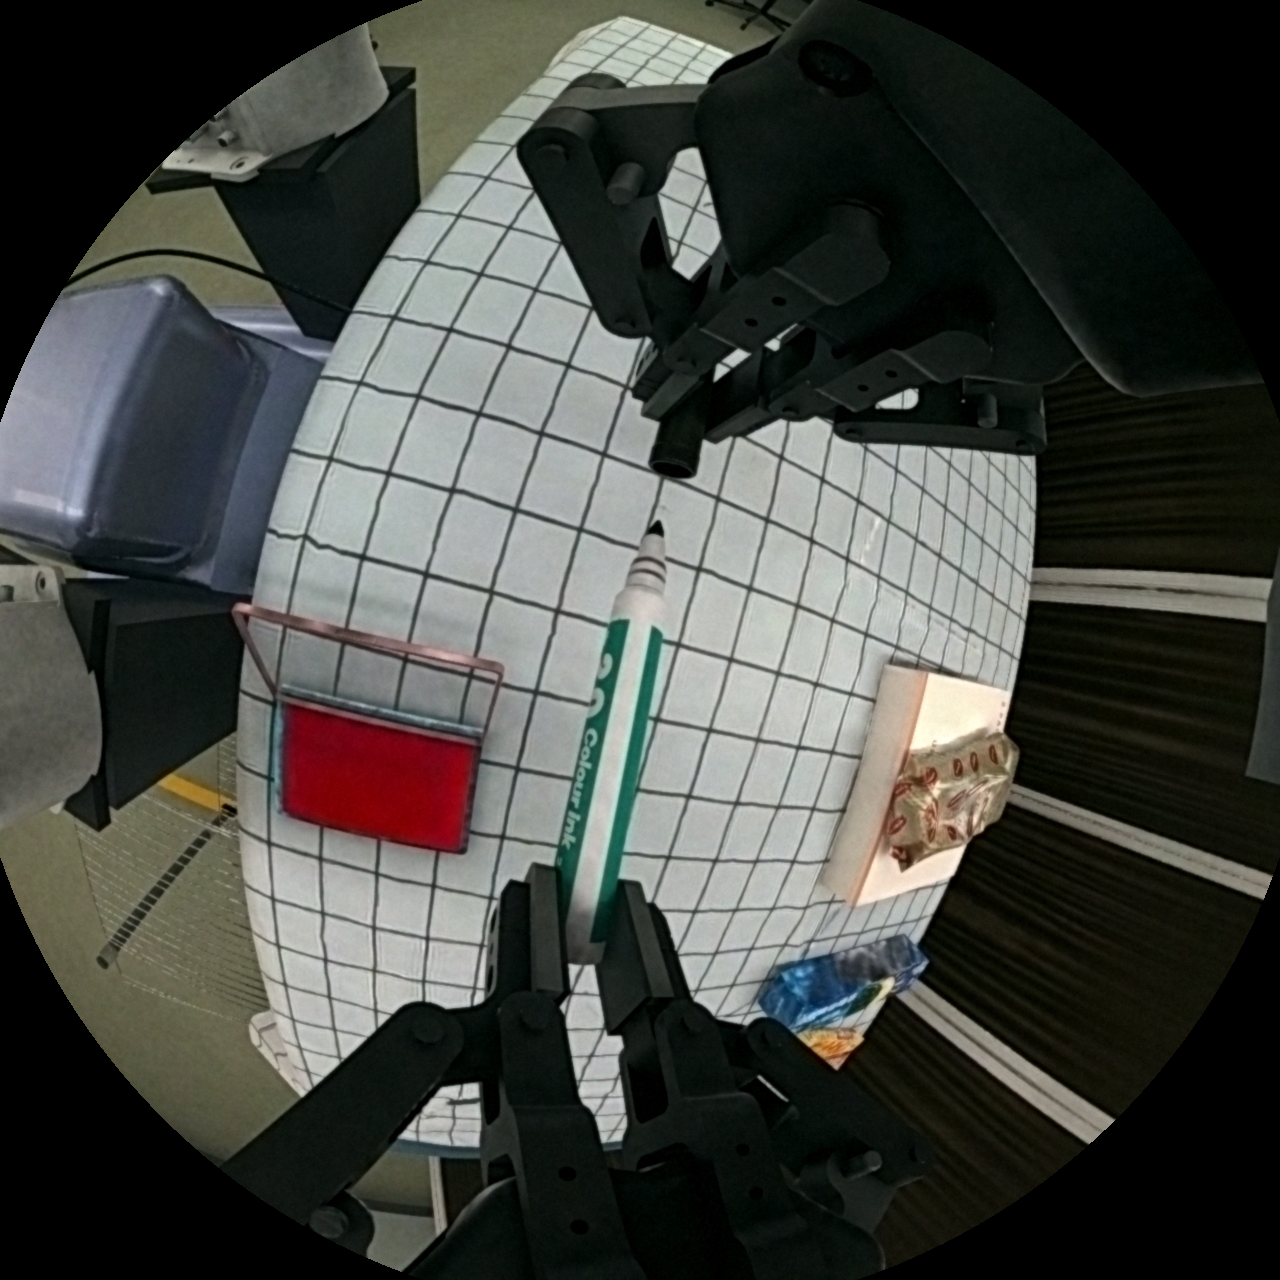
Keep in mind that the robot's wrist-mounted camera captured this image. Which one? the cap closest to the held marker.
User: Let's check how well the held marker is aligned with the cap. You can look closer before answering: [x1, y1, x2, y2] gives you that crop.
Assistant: [580, 440, 750, 610]
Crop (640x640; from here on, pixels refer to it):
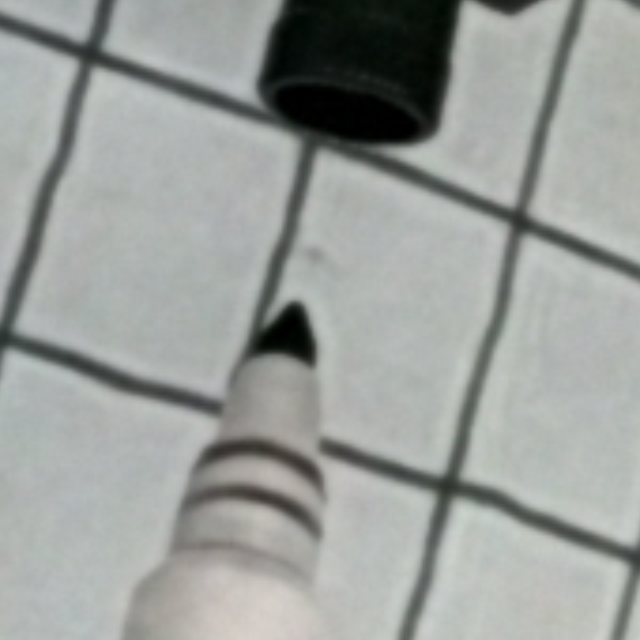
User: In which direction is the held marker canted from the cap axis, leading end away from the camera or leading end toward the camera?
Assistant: Away
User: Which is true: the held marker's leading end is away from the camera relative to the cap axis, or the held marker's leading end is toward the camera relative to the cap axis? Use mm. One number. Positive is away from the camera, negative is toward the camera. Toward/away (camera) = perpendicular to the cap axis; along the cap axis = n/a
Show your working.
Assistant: Leading end at [296, 305], cap at [345, 114]
Gap along the axis ≈ 15.8 mm
Pushed straight in, it lands at [334, 140]
Its miss has a component of 28.1 px away from the camera
Scale that way ≈ 3.82 px/mm
Offset = 28.1 / 3.82 = 7.4 mm
So: 7.4
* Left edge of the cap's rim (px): [271, 97]
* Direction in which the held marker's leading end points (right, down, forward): [0.18, -0.90, 0.40]
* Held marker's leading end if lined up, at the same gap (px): [305, 286]
